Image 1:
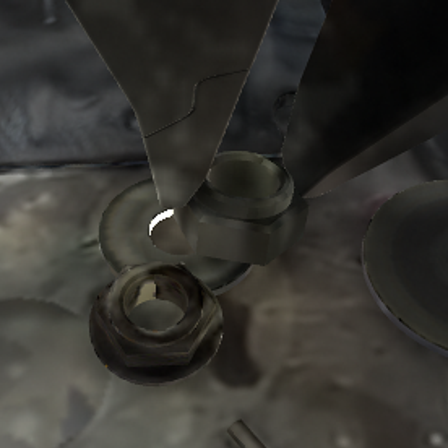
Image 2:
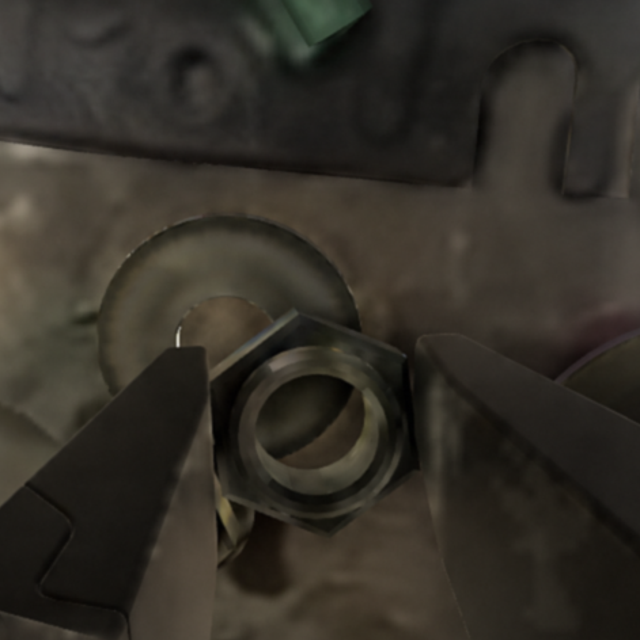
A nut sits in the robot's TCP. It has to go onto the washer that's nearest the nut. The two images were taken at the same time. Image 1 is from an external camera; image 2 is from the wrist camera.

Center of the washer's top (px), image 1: (180,230)
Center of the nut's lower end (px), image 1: (237,226)
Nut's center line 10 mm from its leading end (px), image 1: (244,177)
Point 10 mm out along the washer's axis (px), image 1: (181,191)
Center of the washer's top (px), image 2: (227,346)
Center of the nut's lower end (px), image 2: (307,414)
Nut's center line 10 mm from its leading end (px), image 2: (316,435)
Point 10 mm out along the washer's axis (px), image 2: (219,380)
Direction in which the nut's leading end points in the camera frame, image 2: [0.03, -0.13, 0.99]
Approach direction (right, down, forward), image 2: [0.12, -0.32, 0.94]
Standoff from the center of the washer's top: 5 mm
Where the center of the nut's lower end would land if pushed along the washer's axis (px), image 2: (308,395)
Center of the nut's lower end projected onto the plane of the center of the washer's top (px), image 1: (235,246)
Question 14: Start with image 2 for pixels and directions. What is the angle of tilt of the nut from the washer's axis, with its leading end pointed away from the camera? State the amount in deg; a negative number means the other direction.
12
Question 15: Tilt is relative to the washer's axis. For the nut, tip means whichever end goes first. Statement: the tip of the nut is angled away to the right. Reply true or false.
false
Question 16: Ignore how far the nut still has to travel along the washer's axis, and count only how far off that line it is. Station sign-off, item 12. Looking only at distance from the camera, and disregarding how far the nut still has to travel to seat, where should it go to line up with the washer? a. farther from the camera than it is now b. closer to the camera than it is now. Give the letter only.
b
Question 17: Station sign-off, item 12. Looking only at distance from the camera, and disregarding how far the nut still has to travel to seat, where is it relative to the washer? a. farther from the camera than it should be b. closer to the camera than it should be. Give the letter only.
a
